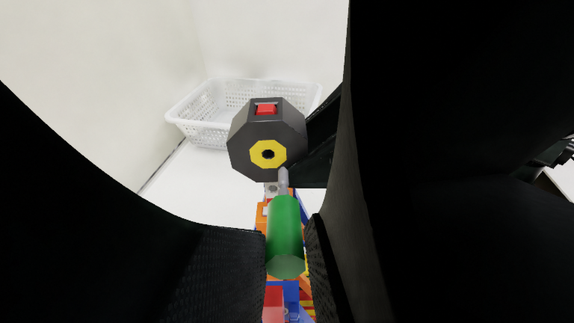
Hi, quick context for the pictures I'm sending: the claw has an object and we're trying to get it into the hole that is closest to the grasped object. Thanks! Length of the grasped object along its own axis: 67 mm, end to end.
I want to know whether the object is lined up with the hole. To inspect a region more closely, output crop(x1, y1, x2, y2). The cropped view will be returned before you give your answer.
crop(220, 130, 320, 230)
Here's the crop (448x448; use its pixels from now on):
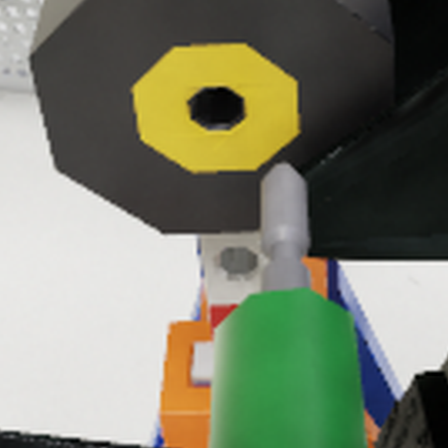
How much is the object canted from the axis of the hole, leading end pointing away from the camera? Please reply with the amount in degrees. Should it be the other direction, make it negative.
9
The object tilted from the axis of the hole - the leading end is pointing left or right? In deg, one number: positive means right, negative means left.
0
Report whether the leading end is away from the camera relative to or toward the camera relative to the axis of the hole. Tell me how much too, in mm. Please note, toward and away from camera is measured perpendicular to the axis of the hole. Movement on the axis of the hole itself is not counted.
away, 4 mm
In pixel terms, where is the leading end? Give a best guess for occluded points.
[282, 171]
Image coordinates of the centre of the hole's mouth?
[217, 110]
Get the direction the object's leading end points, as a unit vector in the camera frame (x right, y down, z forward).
[-0.03, -0.53, 0.85]
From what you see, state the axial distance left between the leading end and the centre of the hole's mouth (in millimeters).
8 mm
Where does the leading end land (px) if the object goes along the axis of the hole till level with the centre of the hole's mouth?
[282, 134]
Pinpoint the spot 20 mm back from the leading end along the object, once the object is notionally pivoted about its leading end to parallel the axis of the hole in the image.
[285, 283]
